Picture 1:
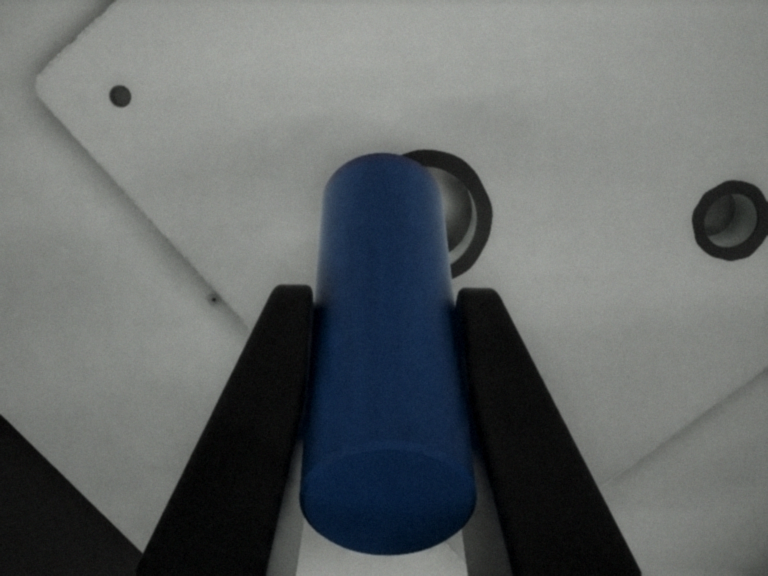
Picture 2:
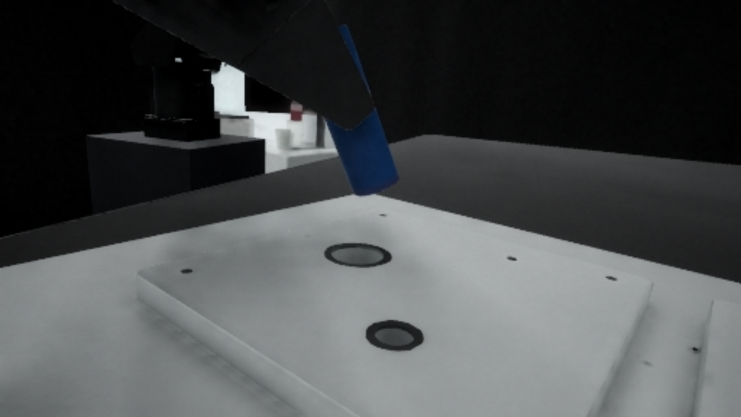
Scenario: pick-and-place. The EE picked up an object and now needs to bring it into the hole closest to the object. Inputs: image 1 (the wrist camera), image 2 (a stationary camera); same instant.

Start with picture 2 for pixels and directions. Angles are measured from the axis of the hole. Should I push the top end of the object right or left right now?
Right
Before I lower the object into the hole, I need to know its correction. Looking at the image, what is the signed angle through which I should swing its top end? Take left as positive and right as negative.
-23°
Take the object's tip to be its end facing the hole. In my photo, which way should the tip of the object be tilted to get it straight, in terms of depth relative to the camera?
Toward the camera
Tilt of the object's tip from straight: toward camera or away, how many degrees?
Away, 5°
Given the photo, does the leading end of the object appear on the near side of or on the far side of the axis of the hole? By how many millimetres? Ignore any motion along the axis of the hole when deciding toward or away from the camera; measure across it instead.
Far side, 7.9 mm
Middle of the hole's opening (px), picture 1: (423, 220)
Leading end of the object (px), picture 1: (382, 203)
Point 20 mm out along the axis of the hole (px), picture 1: (431, 246)
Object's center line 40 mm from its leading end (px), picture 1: (385, 422)
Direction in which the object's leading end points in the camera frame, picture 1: [-0.01, -0.62, 0.79]
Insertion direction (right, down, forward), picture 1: [-0.01, -0.25, 0.97]
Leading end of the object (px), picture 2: (376, 186)
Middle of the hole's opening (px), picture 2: (357, 254)
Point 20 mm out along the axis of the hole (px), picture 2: (361, 194)
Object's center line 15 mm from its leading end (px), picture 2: (361, 143)
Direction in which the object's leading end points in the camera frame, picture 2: [0.32, 0.89, 0.32]
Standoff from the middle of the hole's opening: 21.3 mm
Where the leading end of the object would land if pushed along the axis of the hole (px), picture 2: (371, 247)
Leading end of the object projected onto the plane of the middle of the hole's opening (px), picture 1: (381, 181)
